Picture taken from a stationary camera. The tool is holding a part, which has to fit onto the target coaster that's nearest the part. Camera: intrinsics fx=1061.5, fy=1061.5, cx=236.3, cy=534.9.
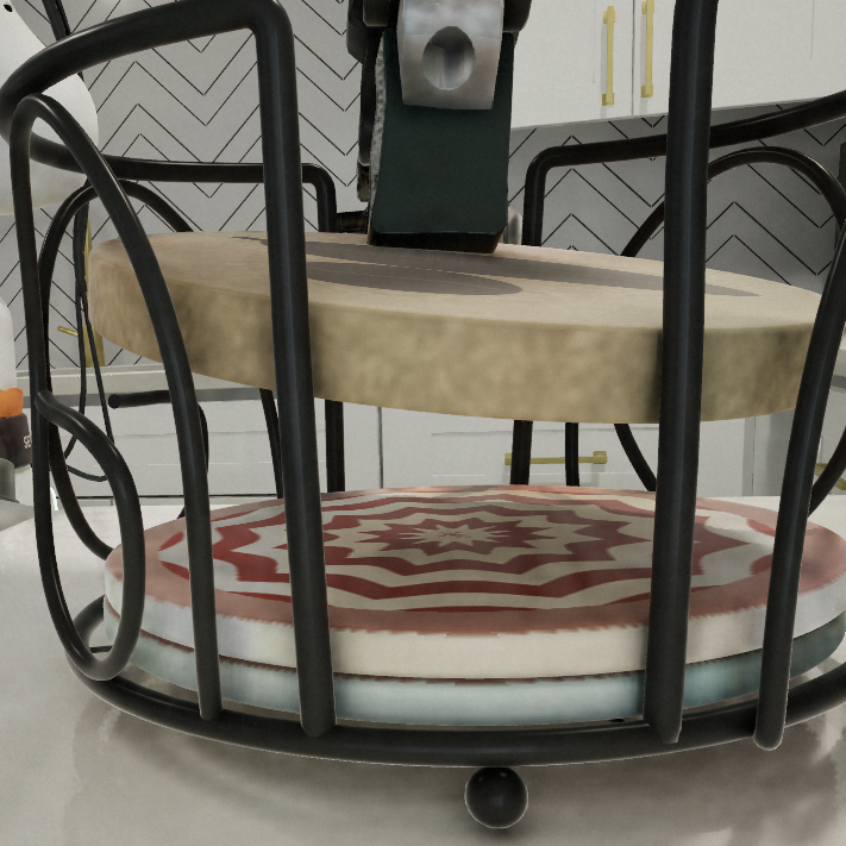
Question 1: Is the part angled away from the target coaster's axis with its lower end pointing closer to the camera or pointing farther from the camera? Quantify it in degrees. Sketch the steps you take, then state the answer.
If it were straight, the part would be seen about 90° from end-on
It's seen about 81° from end-on
Its top leans 90 - 81 = 9° closer to the camera, so its lower end points farther from the camera
Answer: farther, 9 degrees
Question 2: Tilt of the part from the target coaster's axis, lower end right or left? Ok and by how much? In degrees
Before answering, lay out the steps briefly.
Lower end at (443, 334)
10 mm back along its center line: (452, 261)
If it were straight, that would be at (442, 261)
The difference has a component of 10.4 px right
At about 7.41 px/mm, that's 10.4 / 7.41 = 1.4 mm
Its top leans asin(1.4 / 10) = 8° that way, so its lower end points left
Answer: left, 8 degrees
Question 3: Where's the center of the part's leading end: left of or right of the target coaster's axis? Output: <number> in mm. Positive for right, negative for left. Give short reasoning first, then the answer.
Lower end at (443, 334), target coaster at (454, 534)
Gap along the axis ≈ 28.7 mm
Pushed straight on, it lands at (446, 535)
Its miss has a component of 7.8 px left
Scale that way ≈ 7.01 px/mm
Offset = 7.8 / 7.01 = 1.1 mm
Answer: -1.1
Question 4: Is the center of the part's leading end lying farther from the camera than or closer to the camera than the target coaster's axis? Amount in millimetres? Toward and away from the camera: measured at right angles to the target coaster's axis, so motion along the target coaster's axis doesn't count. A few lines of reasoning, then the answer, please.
Lower end at (443, 334), target coaster at (454, 534)
Gap along the axis ≈ 28.7 mm
Pushed straight on, it lands at (446, 535)
Its miss has a component of 0.5 px closer to the camera
Scale that way ≈ 1.31 px/mm
Offset = 0.5 / 1.31 = 0.4 mm
Answer: closer, 0.4 mm
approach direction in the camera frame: [0.05, 0.98, 0.18]
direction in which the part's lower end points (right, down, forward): [-0.06, 0.94, 0.35]
